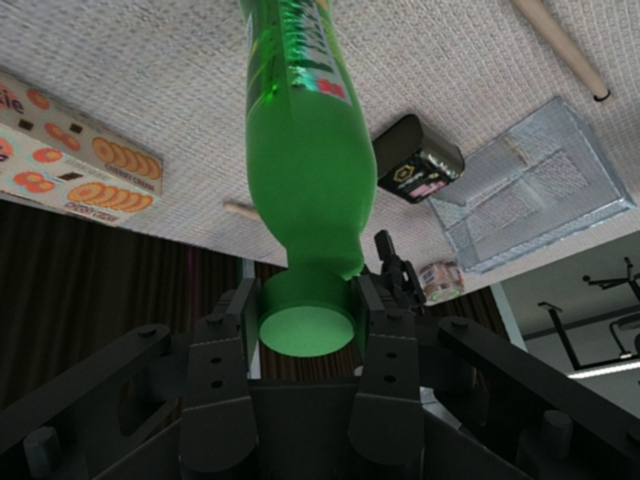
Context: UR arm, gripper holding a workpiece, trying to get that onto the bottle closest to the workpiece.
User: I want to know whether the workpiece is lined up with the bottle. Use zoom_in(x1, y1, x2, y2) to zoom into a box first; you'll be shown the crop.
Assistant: zoom_in(210, 220, 400, 410)
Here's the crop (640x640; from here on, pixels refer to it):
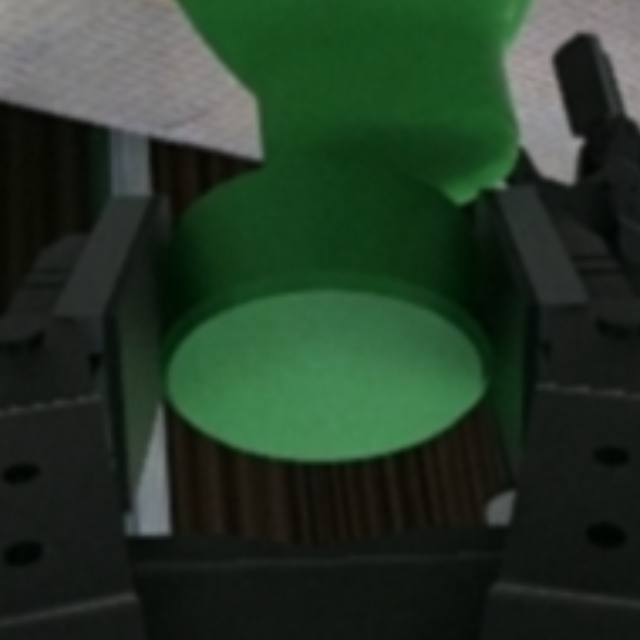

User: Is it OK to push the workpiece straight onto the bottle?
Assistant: No. Swing the workpiece's back end 5 deg to the right and 17 deg away from the viewer, pivoting on its leading end. Move the workpiece 11 mm to the right and 2 mm toward the viewer. Then guide it straight on.
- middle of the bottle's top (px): (395, 174)
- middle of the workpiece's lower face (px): (324, 263)
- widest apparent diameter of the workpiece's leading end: 312 px
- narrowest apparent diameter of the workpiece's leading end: 190 px
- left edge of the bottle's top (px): (268, 192)
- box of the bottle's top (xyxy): [269, 116, 519, 223]
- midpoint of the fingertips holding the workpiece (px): (325, 280)
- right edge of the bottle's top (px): (520, 157)
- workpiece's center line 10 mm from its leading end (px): (325, 329)
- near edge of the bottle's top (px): (391, 119)
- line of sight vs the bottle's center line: 67 deg
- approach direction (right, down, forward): [-0.13, -0.87, 0.47]
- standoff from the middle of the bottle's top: 10 mm
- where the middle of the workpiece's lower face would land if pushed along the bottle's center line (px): (315, 191)
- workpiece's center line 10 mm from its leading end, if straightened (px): (333, 339)
